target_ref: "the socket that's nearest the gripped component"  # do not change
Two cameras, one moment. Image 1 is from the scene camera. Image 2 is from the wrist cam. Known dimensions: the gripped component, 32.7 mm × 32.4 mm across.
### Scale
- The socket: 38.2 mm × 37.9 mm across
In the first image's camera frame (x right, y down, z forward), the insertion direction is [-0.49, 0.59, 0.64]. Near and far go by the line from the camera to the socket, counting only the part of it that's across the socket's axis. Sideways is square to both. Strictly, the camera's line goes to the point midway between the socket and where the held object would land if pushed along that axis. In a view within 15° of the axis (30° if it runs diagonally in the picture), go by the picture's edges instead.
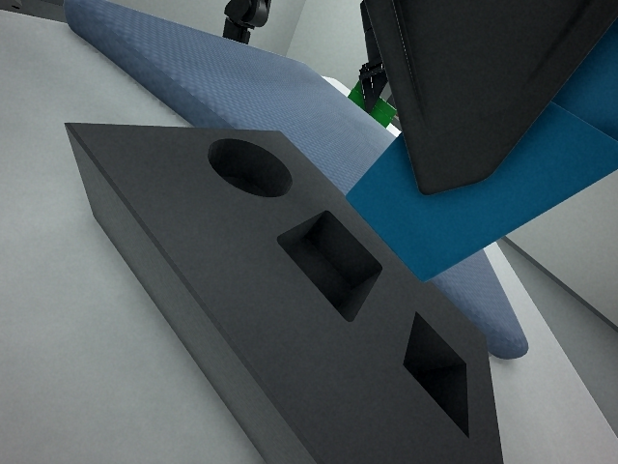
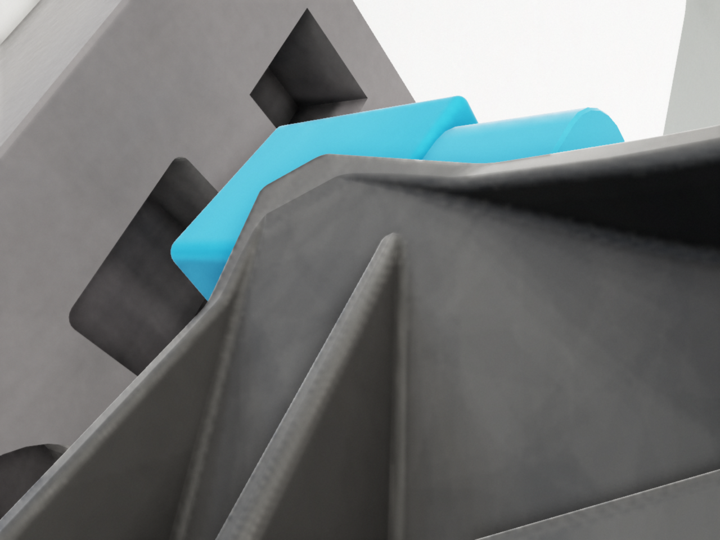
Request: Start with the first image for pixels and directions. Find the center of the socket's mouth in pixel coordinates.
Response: (336, 254)
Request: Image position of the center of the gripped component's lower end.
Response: (395, 227)
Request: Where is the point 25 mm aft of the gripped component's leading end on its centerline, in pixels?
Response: (468, 167)
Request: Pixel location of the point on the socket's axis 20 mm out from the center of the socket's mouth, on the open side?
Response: (370, 224)
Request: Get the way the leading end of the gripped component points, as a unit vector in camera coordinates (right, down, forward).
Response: [-0.52, 0.63, 0.57]
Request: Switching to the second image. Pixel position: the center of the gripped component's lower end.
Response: (282, 255)
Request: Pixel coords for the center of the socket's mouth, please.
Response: (193, 293)
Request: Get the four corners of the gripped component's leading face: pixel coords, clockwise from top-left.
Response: (282, 120), (374, 257), (281, 389), (163, 251)
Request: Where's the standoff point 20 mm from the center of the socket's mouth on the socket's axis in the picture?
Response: (265, 300)
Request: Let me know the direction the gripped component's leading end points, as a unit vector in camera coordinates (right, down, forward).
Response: [-0.72, 0.00, 0.70]
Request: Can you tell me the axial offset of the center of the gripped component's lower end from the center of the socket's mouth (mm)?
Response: 23.6
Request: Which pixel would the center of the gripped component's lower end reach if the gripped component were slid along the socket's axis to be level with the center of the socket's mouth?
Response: (195, 251)
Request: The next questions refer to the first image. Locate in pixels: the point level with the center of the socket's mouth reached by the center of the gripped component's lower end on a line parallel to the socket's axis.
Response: (352, 261)
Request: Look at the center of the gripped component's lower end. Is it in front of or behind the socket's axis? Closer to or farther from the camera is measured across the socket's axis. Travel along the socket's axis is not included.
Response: Behind
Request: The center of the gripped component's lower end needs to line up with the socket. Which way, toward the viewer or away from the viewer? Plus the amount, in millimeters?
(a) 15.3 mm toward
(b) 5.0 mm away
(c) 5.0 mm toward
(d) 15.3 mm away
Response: c
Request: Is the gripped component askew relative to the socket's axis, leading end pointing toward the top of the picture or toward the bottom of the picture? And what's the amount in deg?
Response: 1 degree down
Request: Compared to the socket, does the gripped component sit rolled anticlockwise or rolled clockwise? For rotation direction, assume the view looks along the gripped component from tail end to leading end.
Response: Clockwise
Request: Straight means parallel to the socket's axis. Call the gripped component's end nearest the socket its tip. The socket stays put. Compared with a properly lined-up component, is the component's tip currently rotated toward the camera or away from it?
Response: The tip is rotated 5° toward the camera.
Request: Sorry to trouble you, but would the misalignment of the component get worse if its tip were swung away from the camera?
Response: No
